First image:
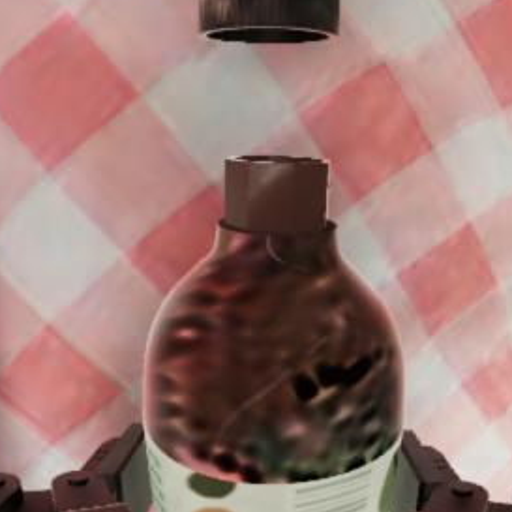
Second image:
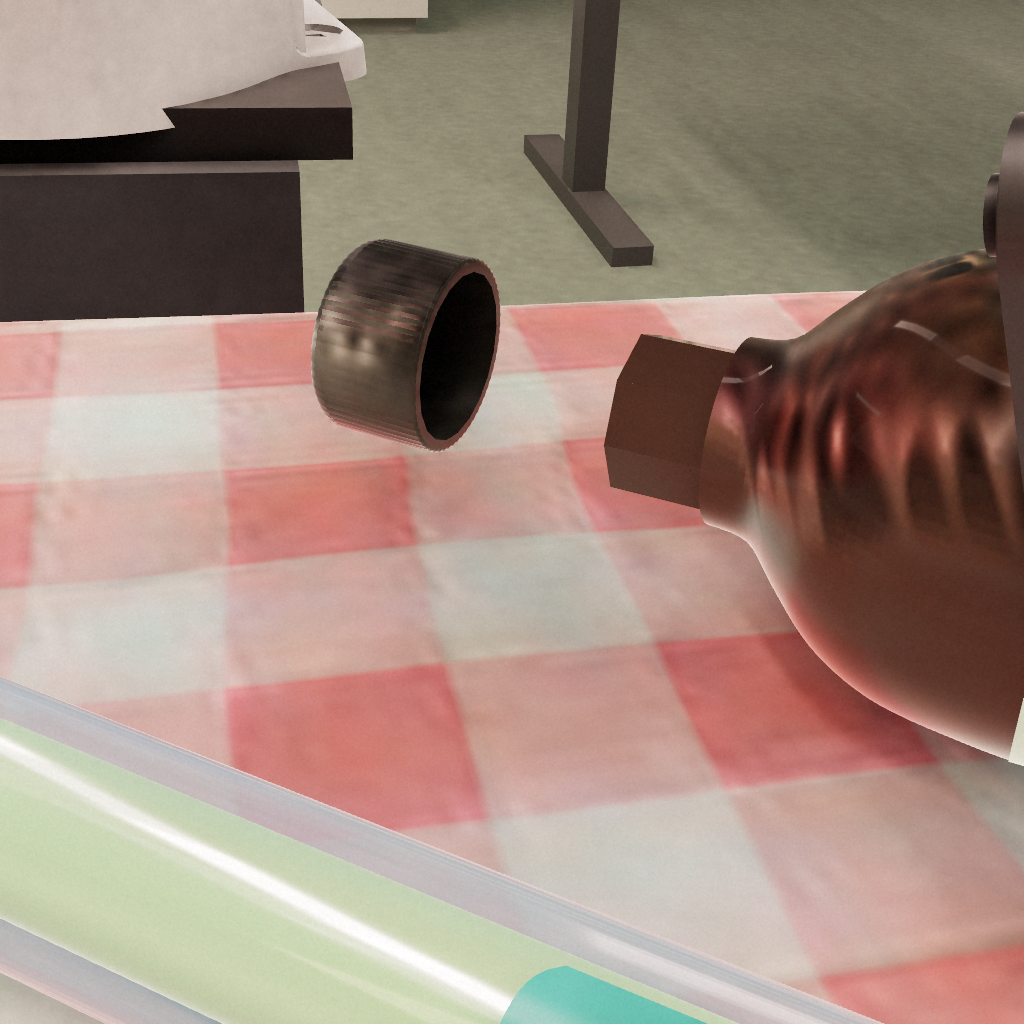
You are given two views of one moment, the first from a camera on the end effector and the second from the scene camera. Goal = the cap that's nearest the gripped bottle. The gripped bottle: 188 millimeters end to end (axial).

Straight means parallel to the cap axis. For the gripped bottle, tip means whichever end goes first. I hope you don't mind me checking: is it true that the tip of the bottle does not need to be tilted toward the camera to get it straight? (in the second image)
No
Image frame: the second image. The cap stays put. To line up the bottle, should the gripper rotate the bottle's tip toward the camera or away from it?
Rotate the tip 1.8° toward the camera.
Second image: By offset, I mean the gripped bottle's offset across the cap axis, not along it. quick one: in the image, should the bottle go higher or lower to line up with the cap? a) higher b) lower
a
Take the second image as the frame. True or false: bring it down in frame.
False
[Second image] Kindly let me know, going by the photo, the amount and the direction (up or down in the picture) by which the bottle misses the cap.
Down, 1.4 mm
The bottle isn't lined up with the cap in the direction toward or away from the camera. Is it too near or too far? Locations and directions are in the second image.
Too far
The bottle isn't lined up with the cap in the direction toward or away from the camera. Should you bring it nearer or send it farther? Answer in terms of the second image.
Nearer
